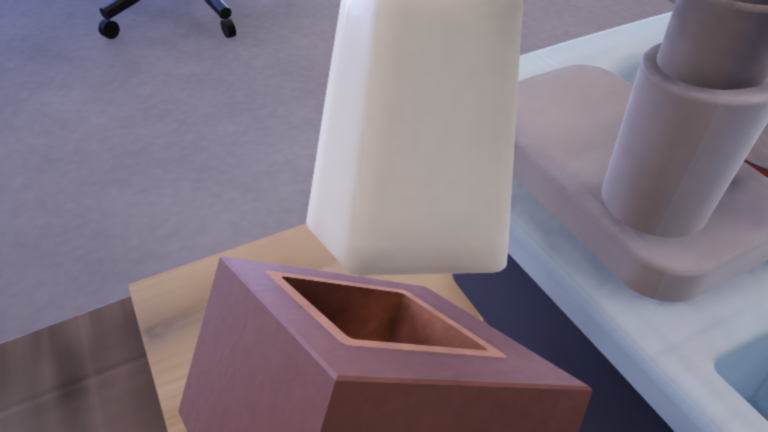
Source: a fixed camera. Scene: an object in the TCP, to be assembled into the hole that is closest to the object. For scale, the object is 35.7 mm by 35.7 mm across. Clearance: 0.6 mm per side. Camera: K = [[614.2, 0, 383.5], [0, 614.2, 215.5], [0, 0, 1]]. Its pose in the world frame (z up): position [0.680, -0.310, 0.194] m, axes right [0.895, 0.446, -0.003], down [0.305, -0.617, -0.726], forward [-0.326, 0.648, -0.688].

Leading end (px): [399, 251]
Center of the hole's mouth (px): [381, 311]
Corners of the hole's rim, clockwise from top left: [279, 275], [402, 292], [490, 350], [350, 339]
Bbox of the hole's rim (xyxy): [279, 275, 490, 350]
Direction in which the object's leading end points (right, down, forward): [-0.10, 0.97, 0.22]
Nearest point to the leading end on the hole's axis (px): [399, 251]
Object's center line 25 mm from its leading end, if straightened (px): [431, 145]
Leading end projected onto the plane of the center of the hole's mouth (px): [380, 311]
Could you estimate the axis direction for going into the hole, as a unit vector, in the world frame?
[0.00, -0.64, -0.77]
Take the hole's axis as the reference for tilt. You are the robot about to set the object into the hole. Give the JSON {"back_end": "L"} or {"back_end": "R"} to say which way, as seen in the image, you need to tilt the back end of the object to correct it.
{"back_end": "R"}
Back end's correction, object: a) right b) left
a
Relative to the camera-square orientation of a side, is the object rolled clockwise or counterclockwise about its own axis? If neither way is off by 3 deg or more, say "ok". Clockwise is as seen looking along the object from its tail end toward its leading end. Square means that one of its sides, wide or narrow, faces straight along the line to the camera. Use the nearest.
Counterclockwise
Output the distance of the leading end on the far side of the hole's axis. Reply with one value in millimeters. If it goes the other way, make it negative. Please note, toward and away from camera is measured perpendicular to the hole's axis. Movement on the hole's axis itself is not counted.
0.2
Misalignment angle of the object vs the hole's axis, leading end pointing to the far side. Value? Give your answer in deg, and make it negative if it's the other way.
7
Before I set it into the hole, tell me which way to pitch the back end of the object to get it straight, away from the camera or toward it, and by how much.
Away from the camera by 7°
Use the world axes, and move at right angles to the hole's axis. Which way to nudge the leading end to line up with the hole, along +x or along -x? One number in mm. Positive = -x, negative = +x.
-0.2
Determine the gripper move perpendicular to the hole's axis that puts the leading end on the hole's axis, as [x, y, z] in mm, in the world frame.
[0.2, -0.1, 0.1]
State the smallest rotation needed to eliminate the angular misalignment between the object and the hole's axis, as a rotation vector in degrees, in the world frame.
[-10, 6, -5]
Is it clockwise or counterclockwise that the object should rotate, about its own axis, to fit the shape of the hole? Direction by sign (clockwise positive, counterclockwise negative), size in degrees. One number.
-10
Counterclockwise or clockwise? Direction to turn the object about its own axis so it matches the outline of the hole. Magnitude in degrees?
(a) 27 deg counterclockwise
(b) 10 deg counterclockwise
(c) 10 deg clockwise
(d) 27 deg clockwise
b
